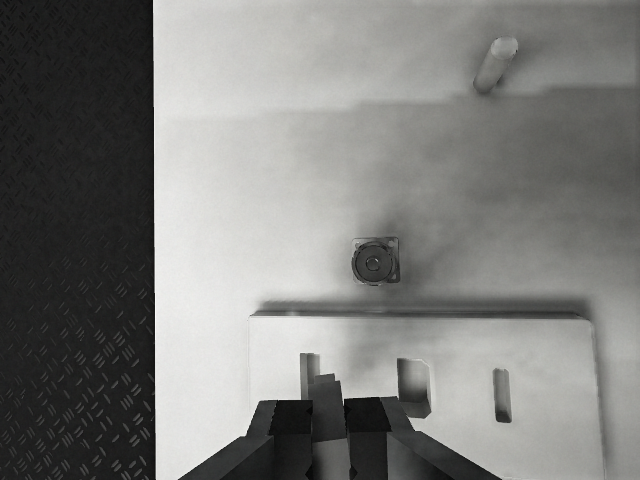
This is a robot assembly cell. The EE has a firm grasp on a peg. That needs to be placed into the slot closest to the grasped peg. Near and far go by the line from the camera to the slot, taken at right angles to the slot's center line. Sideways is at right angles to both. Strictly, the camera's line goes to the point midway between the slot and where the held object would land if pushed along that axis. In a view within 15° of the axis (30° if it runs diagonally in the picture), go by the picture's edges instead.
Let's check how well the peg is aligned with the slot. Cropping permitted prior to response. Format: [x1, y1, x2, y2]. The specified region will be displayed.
[220, 300, 400, 480]
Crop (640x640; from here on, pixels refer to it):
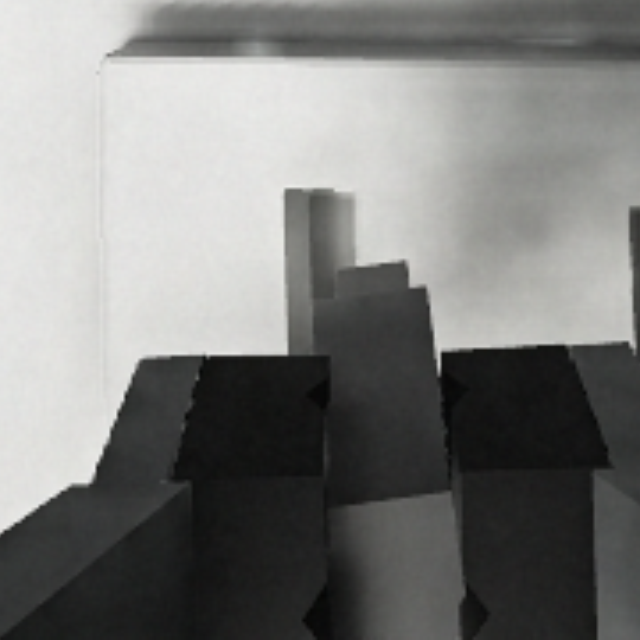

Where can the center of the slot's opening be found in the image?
[321, 289]

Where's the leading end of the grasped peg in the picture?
[385, 365]

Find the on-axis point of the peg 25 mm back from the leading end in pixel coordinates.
[393, 567]

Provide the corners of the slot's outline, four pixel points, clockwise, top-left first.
[282, 188], [355, 191], [361, 393], [288, 387]

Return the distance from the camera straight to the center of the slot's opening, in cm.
12.1 cm

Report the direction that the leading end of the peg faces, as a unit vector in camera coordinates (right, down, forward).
[0.00, 0.03, 1.00]

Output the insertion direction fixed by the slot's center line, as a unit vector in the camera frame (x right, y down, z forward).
[0.22, 0.04, 0.97]

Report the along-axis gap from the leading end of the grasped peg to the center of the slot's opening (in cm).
1.41 cm

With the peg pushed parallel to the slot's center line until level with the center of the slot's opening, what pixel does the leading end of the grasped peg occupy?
[411, 297]

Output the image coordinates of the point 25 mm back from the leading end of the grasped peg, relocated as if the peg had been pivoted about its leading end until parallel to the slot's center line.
[313, 554]

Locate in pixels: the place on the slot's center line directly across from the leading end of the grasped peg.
[283, 355]

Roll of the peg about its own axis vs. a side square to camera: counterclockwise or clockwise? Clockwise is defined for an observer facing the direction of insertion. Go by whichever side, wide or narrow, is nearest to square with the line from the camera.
Counterclockwise

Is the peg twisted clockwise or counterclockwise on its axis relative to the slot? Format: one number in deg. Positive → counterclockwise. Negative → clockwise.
6

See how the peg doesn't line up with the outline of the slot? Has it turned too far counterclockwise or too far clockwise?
counterclockwise

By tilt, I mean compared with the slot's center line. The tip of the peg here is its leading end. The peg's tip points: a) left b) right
a

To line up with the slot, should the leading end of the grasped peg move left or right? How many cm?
Left, 0.85 cm

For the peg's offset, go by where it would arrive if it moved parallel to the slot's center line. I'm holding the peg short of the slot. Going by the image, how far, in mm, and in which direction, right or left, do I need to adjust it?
8.5 mm, left

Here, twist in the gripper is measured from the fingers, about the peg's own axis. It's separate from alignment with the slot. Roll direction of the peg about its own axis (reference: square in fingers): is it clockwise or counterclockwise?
Counterclockwise

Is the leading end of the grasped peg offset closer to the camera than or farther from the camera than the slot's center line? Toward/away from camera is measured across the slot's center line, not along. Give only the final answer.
Closer
